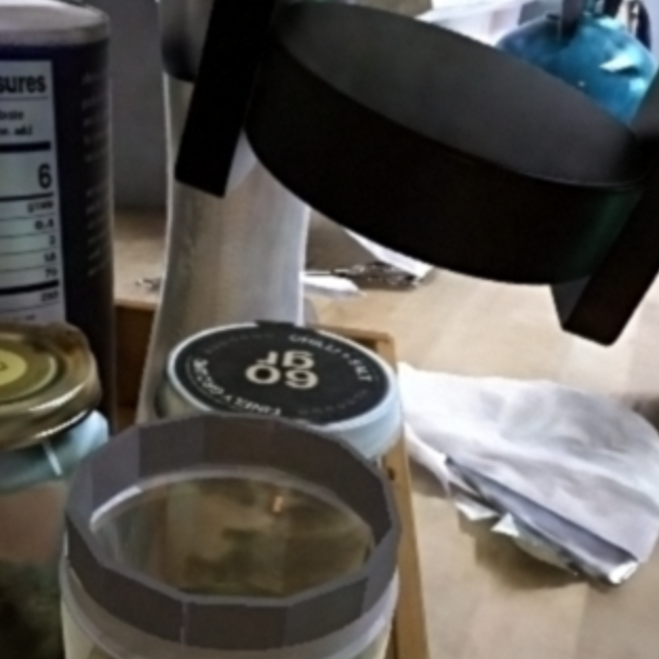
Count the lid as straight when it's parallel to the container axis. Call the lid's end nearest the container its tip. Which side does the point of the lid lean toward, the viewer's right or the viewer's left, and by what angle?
The viewer's left, 10°
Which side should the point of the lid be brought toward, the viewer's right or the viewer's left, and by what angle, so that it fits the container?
The viewer's right, 10°
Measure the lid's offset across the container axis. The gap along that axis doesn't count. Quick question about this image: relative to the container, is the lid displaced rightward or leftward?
It's displaced rightward.
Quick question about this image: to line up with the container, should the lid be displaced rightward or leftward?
It should be displaced leftward.
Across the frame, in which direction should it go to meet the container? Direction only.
left
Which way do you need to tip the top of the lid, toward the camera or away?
away
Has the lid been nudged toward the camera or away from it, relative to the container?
Away from it
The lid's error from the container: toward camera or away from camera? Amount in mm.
Away from camera, 24.5 mm.
